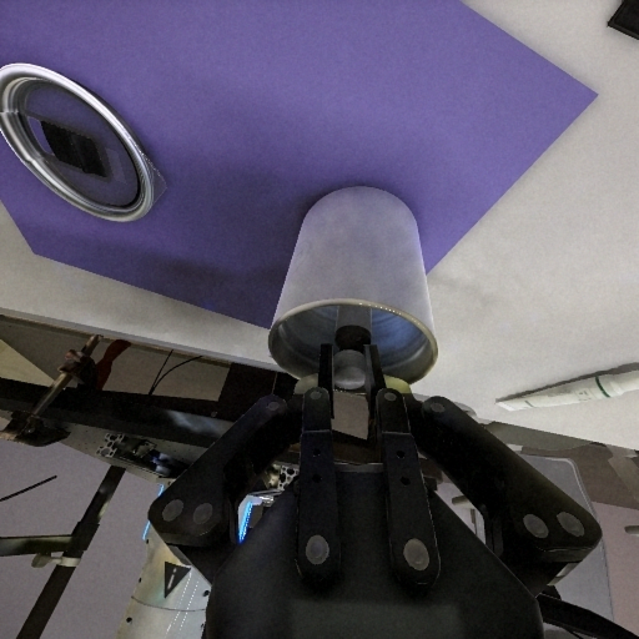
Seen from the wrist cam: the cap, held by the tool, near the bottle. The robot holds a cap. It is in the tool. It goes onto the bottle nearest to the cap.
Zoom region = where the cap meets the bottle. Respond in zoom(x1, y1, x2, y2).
zoom(290, 290, 420, 420)
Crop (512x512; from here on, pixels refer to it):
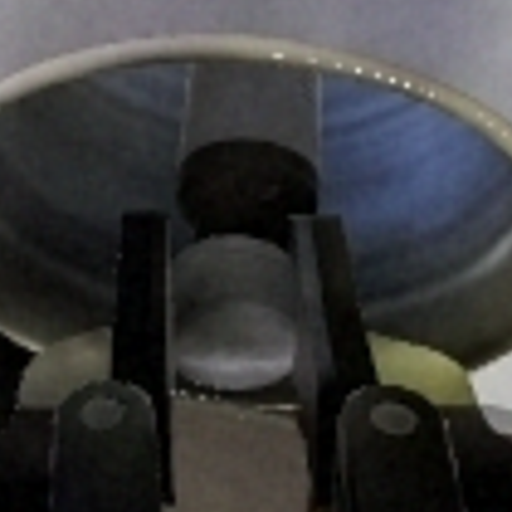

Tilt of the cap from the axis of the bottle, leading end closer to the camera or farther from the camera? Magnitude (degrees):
farther, 11.3°

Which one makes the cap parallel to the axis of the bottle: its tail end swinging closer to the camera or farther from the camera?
farther

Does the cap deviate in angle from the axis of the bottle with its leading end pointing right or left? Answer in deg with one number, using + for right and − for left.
-5.3
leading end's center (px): (231, 281)
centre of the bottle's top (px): (243, 253)
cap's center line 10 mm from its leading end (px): (234, 331)
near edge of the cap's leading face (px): (233, 233)
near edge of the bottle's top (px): (245, 225)
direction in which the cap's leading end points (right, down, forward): [0.04, -0.64, 0.77]
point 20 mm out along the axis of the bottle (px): (235, 367)
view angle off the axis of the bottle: 57.9°
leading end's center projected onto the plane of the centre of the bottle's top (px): (233, 255)
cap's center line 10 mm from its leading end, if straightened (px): (227, 338)
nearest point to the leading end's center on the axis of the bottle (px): (241, 279)
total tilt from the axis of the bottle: 12.5°
